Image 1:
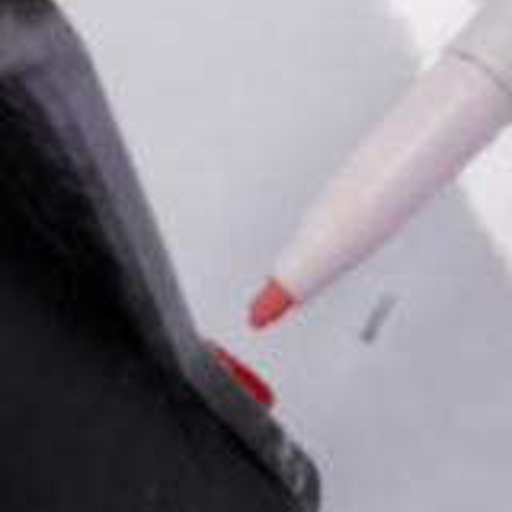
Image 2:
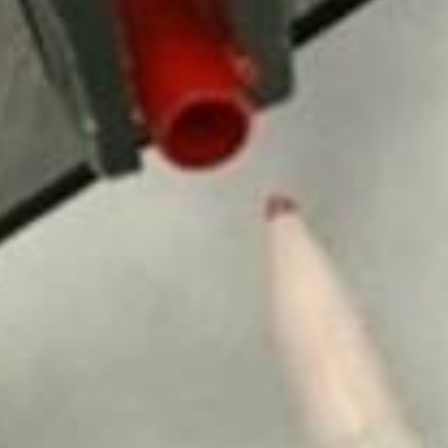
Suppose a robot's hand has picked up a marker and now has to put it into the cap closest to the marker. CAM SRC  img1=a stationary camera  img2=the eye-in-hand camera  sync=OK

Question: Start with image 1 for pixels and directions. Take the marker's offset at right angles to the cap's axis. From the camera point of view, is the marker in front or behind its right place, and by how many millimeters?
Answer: Behind, 8.0 mm

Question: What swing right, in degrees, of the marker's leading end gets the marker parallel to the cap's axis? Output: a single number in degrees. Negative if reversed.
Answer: 9.7

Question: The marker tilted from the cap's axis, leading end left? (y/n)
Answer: yes

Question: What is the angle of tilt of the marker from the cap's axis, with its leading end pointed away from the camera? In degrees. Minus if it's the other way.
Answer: -1.9

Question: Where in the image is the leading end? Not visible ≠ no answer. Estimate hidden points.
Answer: (250, 325)

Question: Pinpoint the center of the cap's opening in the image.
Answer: (225, 362)

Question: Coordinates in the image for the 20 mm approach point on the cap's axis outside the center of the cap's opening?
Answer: (349, 175)

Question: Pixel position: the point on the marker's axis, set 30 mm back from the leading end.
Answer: (458, 106)

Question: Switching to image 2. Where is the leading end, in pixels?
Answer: (274, 196)

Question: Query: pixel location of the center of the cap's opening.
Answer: (205, 133)

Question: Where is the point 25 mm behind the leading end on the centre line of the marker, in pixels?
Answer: (341, 390)

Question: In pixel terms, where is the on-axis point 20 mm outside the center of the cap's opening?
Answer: (272, 258)

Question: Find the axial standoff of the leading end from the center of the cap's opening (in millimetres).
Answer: 5.3 mm

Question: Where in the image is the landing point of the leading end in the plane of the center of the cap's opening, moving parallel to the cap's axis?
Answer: (257, 165)

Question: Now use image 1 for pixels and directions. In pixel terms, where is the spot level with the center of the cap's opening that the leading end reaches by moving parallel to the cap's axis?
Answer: (217, 374)

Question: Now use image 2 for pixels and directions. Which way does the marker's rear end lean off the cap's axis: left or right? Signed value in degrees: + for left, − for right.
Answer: 8.1
